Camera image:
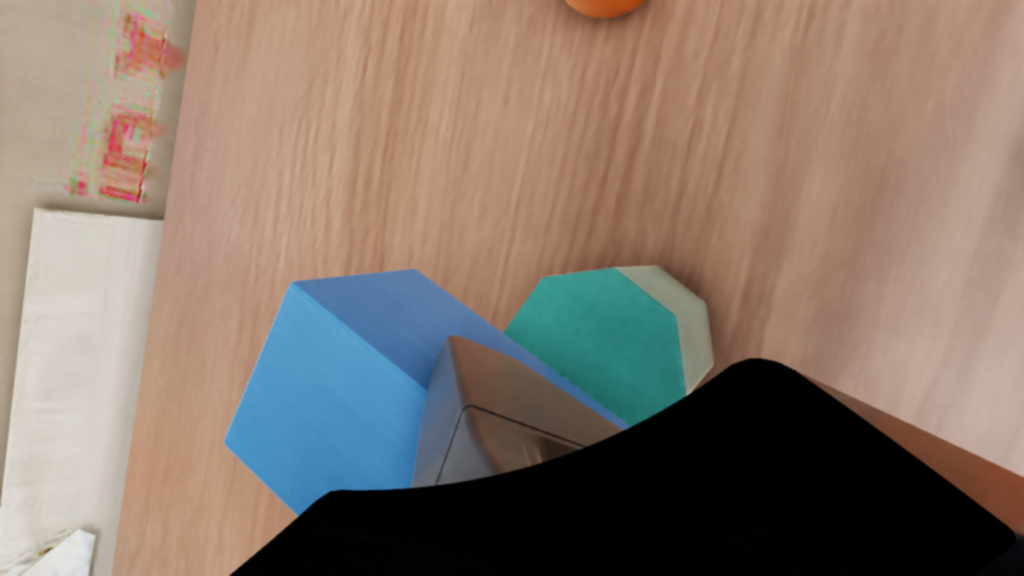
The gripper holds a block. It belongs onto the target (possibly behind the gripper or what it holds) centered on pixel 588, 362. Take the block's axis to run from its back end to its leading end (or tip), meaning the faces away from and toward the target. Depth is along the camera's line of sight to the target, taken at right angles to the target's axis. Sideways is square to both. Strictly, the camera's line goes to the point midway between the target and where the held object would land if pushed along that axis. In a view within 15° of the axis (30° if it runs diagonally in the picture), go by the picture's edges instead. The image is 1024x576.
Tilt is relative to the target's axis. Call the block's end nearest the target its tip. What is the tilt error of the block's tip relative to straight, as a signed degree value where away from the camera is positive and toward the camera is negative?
-4°
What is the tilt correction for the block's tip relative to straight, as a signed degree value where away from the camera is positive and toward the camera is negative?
+4°
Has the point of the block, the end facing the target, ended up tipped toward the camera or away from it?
Toward the camera
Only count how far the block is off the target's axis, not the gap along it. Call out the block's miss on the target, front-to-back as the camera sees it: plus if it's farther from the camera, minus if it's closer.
+9 mm
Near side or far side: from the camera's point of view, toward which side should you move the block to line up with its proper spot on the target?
Near side
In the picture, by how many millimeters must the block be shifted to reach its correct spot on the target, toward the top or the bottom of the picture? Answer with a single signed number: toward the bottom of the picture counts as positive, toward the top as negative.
-5 mm
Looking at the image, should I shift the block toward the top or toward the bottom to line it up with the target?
Shift it toward the top of the image.
